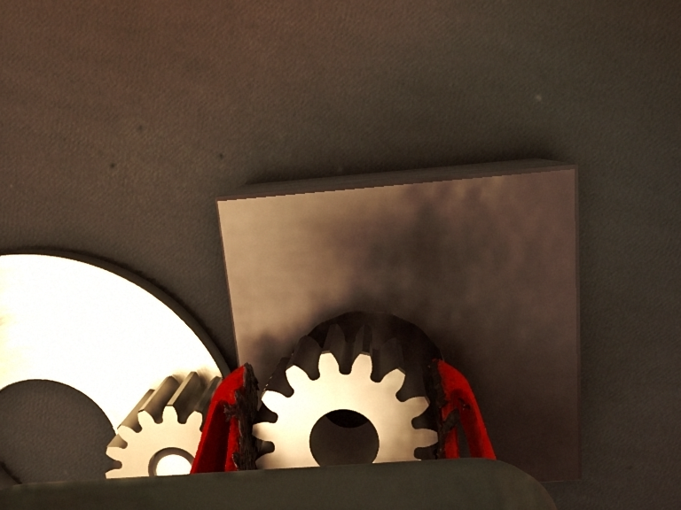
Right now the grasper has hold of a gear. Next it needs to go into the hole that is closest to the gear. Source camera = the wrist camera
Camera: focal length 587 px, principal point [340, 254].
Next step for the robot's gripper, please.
Tilt the gear's rear end 4° away from the camera, pivoting on its leading end. Move the gear 5 mm right. Then slide it straight in.
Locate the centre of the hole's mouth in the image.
[366, 390]
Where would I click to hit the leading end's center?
[349, 400]
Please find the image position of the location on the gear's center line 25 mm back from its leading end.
[344, 441]
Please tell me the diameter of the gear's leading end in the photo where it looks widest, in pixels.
159 px
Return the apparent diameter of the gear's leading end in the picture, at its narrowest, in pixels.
151 px
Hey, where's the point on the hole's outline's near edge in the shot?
[367, 310]
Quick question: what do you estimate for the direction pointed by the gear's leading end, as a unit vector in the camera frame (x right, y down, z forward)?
[0.06, -0.13, 0.99]
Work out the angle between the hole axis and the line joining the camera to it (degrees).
25°
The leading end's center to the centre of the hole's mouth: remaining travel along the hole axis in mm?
8 mm
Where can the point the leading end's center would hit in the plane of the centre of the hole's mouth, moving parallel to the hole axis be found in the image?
[349, 387]
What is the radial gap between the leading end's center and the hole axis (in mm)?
5 mm
